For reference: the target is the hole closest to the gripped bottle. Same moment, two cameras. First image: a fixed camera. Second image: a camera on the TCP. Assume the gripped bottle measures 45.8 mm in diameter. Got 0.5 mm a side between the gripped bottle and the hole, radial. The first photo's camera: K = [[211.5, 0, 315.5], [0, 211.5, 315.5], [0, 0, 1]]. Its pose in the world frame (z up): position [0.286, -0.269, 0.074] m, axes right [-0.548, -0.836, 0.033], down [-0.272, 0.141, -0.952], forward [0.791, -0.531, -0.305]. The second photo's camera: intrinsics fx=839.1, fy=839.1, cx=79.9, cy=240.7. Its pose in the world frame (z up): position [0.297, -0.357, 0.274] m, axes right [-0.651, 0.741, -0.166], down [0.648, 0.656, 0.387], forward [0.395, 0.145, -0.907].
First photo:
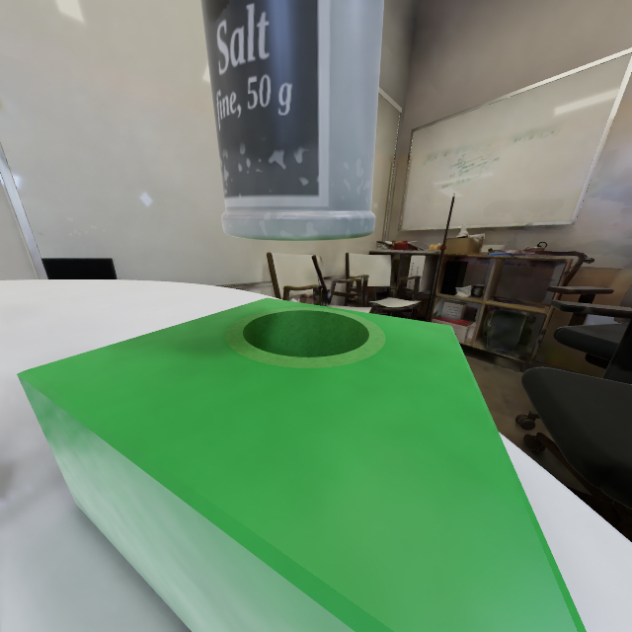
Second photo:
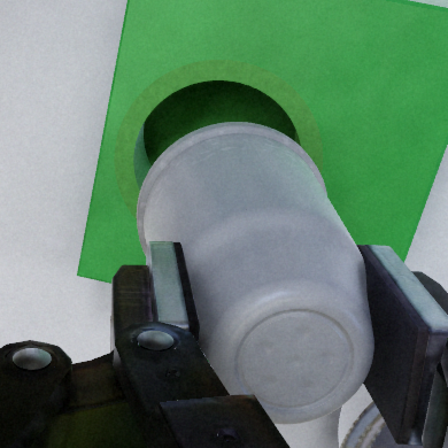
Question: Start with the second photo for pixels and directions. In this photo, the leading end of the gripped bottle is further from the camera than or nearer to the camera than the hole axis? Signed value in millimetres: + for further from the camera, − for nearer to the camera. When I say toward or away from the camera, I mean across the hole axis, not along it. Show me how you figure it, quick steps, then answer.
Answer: The second photo: leading end at [229, 211], hole at [216, 163]
The first photo: leading end at [300, 232], hole at [306, 327]
Let g be the gap along the axis, d the offset away from the second photo's camera, and s the offset to the right in the second photo
s ≈ 3.9 mm
In the second photo it looks 11.7 mm out along the axis: 0.3 g + 0.95 d - 0.03 s = 11.7
In the first photo it looks 30.4 mm out along the axis: 0.93 g + 0.1 d - 0.34 s = 30.4
Solving: g = 33.9 mm, d = 1.7 mm
Answer: +1.7
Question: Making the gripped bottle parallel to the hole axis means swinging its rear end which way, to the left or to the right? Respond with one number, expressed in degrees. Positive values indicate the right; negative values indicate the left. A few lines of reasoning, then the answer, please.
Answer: Leading end at [229, 211]
50 mm back along its center line: [268, 303]
If it were straight, that would be at [228, 304]
The difference has a component of 40.5 px to the right
At about 5.34 px/mm, that's 40.5 / 5.34 = 7.6 mm
Its rear end leans asin(7.6 / 50) = 9° that way, so its leading end points to the left
Answer: -9
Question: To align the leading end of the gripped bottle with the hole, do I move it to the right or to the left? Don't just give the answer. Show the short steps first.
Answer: Leading end at [229, 211], hole at [216, 163]
Gap along the axis ≈ 33.8 mm
Pushed straight in, it lands at [230, 169]
Its miss has a component of 13.9 px to the right
Scale that way ≈ 3.6 px/mm
Offset = 13.9 / 3.6 = 3.9 mm
Answer: Left
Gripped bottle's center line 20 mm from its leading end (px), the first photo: [298, 155]
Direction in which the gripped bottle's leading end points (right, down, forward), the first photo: [0.00, 0.90, 0.44]
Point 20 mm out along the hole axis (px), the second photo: [214, 186]
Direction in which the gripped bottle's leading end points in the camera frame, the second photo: [0.01, -0.38, 0.92]
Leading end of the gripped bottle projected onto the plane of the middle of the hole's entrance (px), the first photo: [299, 330]
